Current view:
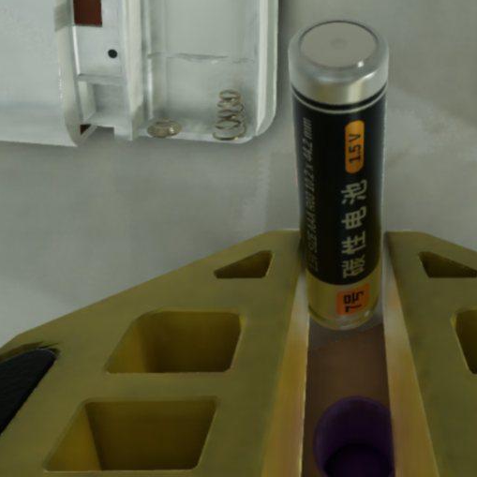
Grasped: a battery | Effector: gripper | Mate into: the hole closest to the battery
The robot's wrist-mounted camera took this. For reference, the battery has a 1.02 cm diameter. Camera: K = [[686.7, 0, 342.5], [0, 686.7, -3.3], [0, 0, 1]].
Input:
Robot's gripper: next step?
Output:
Shift the battery 2.0 mm right and 7.6 mm closer to the camera. Then slide it straight in.
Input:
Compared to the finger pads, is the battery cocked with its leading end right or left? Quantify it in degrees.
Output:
0°
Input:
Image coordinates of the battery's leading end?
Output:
(341, 301)
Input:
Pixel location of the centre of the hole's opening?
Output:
(357, 443)
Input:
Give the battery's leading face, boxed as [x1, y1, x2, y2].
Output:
[305, 269, 377, 336]
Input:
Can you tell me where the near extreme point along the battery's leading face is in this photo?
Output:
(341, 336)
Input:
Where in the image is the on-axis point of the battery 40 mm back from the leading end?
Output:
(338, 78)
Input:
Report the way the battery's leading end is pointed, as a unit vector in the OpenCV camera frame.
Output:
[0.01, 0.83, 0.56]
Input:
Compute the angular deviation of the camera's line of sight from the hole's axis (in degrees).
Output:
22°
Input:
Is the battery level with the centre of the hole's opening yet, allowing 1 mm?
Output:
no
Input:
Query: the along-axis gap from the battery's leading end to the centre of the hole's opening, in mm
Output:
24.6 mm
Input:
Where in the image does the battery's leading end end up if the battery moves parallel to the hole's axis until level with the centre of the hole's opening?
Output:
(344, 389)
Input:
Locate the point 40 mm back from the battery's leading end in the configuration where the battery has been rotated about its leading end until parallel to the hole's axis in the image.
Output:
(335, 82)
